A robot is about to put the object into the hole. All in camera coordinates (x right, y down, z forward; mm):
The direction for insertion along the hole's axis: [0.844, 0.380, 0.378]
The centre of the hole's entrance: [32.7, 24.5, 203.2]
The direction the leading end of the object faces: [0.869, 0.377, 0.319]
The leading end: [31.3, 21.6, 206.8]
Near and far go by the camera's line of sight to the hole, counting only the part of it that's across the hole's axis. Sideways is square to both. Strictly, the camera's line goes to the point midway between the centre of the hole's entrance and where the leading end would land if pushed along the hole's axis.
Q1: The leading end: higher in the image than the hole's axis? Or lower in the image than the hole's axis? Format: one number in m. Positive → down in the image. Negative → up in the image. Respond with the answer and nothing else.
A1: -0.002
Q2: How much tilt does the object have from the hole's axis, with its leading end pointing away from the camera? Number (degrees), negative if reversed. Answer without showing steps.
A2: -3.7
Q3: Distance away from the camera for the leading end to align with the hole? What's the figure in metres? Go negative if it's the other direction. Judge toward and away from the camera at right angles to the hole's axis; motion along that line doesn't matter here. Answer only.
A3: -0.004
